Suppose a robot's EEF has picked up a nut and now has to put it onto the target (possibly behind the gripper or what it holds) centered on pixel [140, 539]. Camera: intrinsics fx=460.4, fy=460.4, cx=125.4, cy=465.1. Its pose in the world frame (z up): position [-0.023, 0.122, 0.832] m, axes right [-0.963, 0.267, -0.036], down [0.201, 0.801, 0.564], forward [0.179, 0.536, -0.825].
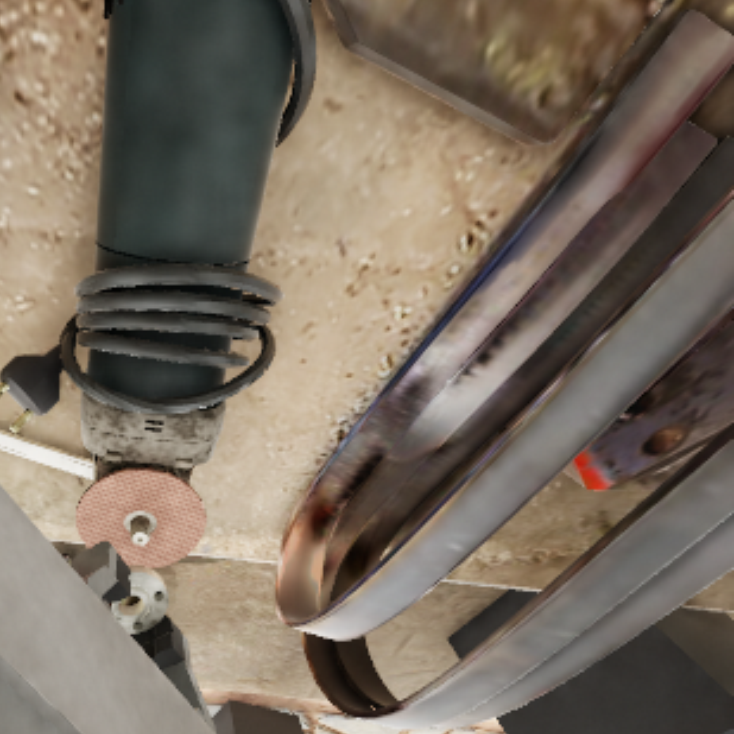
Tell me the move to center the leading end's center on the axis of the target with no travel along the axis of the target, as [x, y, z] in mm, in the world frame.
[-3.3, 3.4, 0.0]

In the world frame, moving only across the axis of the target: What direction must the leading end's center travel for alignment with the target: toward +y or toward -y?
+y

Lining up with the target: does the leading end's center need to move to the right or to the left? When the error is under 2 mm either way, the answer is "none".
Right

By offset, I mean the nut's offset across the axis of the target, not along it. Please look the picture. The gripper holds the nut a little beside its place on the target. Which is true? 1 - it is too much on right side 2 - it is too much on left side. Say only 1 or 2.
2

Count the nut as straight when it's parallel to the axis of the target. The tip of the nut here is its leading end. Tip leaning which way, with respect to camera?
Away from the camera.

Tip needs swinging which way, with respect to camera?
Toward the camera.

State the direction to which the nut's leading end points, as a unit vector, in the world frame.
[0.20, 0.17, -0.96]

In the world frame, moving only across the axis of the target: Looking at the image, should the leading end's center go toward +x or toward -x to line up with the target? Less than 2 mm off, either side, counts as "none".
-x

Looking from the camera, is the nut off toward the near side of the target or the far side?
Near side

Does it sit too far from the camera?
No.
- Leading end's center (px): (129, 596)
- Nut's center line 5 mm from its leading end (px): (131, 604)
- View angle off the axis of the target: 43.4°
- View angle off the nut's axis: 37.9°
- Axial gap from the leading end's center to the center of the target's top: 35.5 mm
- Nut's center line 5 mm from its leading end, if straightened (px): (129, 606)
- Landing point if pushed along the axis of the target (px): (131, 535)
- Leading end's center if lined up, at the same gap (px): (139, 600)
